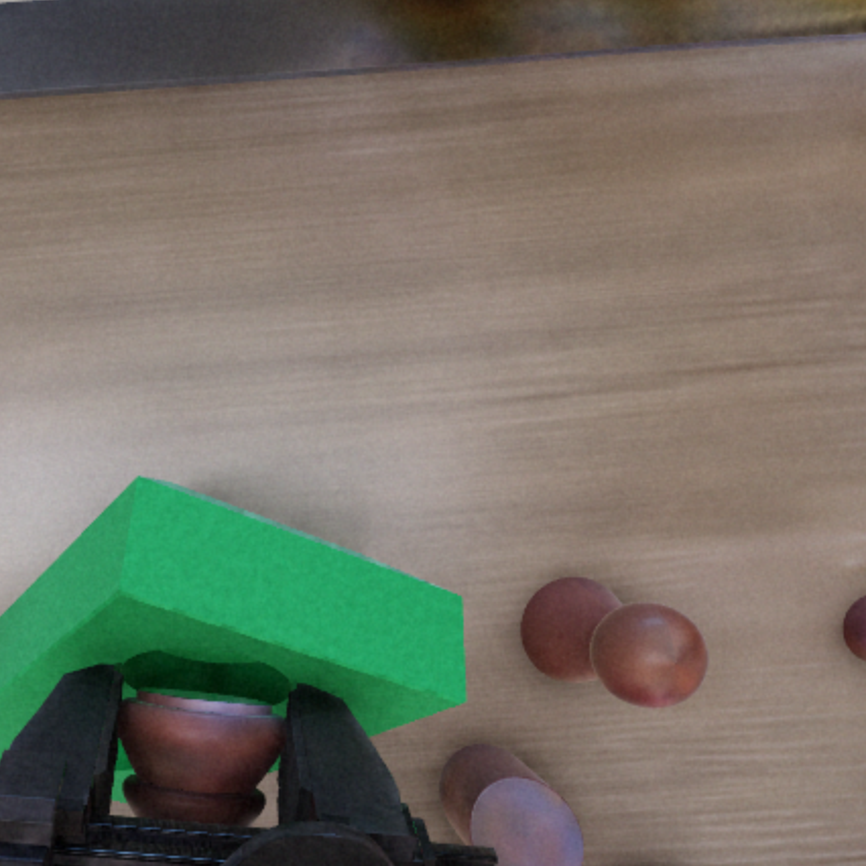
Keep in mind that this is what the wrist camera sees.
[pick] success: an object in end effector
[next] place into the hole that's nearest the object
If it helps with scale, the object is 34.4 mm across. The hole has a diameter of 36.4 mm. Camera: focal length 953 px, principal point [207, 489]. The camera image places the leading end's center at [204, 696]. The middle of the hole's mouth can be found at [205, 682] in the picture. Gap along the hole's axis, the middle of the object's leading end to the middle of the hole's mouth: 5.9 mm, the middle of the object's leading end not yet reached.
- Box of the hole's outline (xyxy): [120, 648, 291, 711]
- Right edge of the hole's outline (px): [291, 691]
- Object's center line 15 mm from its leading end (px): [196, 772]
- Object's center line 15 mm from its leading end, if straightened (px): [196, 770]
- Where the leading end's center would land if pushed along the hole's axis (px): [207, 668]

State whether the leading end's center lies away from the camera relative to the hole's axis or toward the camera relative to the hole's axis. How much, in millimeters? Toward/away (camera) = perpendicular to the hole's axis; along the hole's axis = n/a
8.3 mm toward

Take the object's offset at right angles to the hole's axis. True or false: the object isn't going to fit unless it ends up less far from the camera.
False

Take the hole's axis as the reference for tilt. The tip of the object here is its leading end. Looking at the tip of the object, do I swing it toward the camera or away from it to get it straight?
Away
